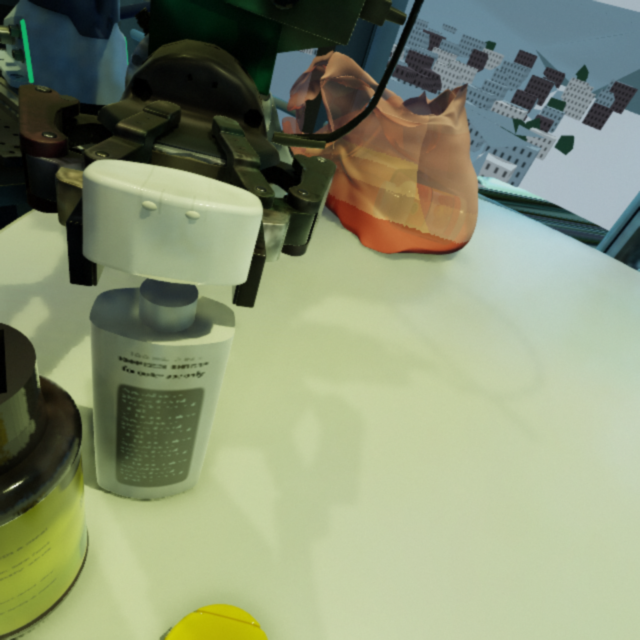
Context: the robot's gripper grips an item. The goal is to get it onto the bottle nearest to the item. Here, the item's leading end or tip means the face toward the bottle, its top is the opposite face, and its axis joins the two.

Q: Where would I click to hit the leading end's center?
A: [170, 259]
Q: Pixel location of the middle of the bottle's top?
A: [169, 290]
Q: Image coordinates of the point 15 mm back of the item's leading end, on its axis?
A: [176, 211]
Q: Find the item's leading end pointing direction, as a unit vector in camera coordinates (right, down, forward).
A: [-0.27, 0.84, 0.47]
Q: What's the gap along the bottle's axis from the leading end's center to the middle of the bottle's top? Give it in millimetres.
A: 13 mm
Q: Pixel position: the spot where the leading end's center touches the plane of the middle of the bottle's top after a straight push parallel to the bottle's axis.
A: [167, 294]
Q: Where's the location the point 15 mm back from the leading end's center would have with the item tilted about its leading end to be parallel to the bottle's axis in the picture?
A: [175, 214]
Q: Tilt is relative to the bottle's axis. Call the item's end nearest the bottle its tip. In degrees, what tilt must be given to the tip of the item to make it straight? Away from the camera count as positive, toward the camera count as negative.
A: +8°
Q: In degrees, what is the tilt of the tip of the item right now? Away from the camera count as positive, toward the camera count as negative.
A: -8°
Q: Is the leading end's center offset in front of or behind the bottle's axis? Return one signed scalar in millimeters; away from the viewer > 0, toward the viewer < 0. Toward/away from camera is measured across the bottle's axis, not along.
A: -3
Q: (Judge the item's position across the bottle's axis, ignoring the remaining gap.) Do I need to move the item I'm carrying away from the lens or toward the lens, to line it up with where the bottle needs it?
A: I need to move it away from the lens.
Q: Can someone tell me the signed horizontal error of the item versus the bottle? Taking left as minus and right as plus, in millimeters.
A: -1 mm
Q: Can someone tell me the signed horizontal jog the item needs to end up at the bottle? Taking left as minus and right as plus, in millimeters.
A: +1 mm
